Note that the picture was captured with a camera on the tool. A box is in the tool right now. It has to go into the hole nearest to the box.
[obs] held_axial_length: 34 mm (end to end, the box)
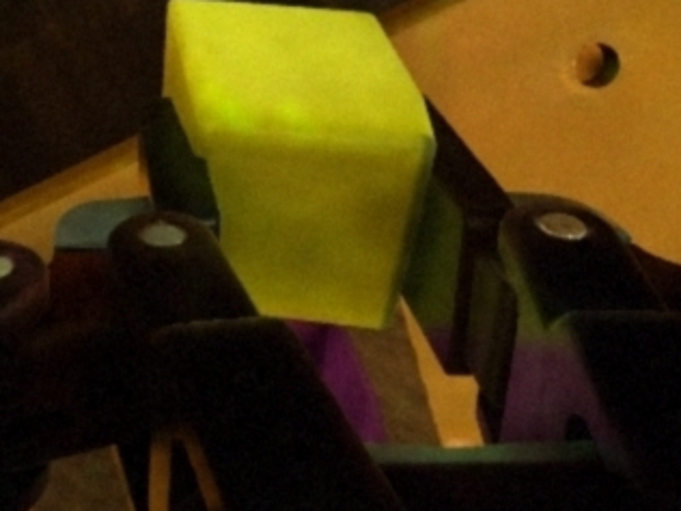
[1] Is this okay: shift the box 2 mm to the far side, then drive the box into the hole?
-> Not yet. Swing the box's tail end 2.6° left and 7.7° to the far side, pivoting on its leading end. Then make that move, and slide it straight in.
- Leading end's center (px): (265, 248)
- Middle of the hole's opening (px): (255, 368)
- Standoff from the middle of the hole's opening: 25 mm
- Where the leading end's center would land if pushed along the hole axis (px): (255, 376)
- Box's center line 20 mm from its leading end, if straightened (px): (274, 133)
